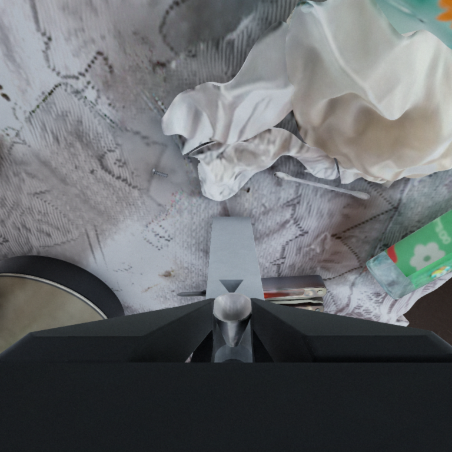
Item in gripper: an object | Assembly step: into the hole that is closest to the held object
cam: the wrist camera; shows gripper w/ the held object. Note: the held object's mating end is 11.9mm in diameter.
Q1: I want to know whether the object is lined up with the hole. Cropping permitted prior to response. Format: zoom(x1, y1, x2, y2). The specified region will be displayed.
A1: zoom(170, 280, 300, 410)
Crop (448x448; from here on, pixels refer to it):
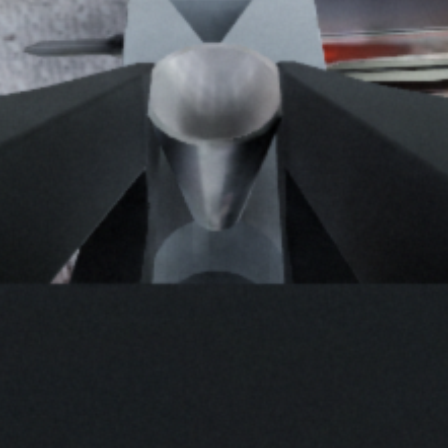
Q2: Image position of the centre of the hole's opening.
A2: (219, 279)
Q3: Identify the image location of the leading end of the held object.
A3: (216, 212)
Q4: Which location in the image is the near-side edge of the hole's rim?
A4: (217, 352)
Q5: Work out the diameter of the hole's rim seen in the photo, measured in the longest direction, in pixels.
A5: 141 px
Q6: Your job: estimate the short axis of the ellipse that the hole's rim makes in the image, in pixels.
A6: 134 px
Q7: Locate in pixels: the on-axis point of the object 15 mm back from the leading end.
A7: (217, 115)
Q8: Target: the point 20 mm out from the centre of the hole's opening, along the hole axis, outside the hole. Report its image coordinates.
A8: (223, 167)
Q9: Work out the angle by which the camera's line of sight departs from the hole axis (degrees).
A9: 31°
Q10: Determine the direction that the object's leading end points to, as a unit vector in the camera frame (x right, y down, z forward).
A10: [0.01, 0.91, 0.43]
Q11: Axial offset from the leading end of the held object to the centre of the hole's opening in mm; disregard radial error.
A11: 4.6 mm
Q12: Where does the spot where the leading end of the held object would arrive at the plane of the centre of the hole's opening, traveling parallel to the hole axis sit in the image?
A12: (215, 236)
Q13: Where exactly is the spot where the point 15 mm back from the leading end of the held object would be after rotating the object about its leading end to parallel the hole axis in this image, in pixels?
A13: (218, 126)
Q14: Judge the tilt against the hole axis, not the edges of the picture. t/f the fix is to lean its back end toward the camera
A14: true
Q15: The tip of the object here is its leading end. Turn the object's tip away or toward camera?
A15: away
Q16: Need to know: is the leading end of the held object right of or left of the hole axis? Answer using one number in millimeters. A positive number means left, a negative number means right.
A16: +0.6
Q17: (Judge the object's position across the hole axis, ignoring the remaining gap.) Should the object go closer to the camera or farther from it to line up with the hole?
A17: Closer
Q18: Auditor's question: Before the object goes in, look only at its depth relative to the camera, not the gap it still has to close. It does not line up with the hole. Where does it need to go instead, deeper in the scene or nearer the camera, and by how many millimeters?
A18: Nearer the camera, 5.4 mm
